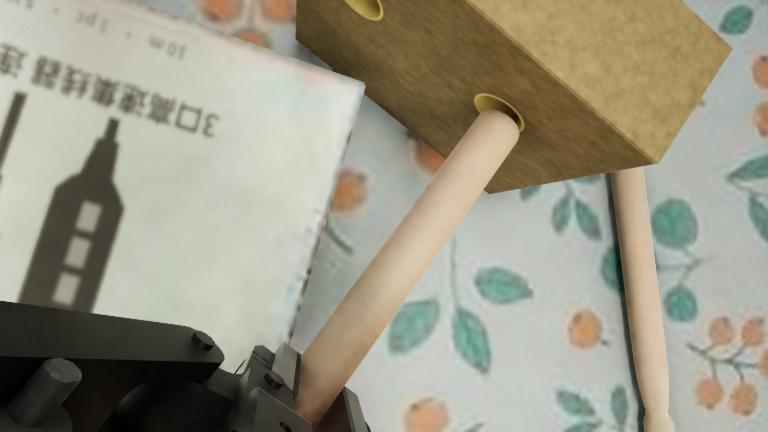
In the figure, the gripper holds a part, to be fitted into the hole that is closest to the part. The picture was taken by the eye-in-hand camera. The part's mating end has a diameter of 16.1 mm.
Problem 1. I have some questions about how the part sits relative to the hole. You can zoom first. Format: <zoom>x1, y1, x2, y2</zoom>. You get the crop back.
<zoom>410, 40, 600, 230</zoom>
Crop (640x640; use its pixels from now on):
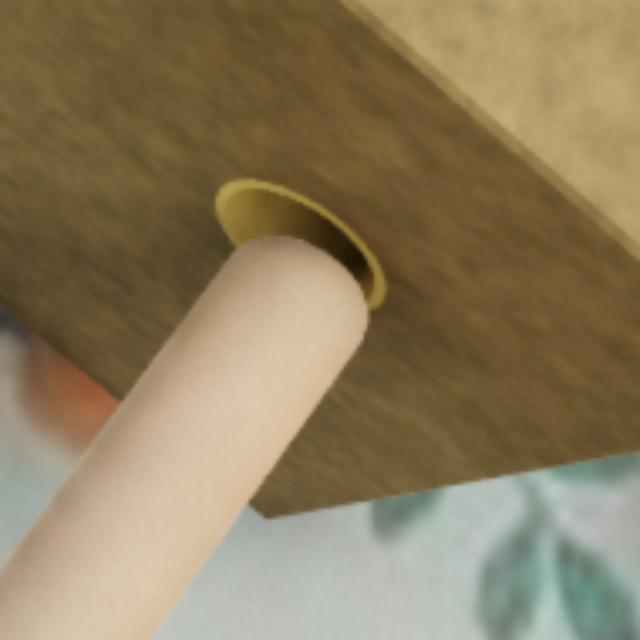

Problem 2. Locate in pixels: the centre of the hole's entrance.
[298, 247]

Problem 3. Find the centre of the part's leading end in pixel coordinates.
[317, 268]

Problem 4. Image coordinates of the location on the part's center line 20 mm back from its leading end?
[212, 413]

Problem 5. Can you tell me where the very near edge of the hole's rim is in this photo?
[321, 214]

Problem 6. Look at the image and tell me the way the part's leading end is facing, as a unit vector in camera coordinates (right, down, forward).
[0.59, -0.78, 0.21]

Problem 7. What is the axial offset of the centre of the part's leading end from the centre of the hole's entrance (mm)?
1.8

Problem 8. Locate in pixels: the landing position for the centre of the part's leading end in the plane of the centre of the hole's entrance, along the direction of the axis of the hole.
[327, 255]

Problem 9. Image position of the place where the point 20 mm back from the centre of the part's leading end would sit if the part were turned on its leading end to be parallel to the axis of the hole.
[210, 418]

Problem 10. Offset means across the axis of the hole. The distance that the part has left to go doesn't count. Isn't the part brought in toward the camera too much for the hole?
Yes

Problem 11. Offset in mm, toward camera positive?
2.3 mm

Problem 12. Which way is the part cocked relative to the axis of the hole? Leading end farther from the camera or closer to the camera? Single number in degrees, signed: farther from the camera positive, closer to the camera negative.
4
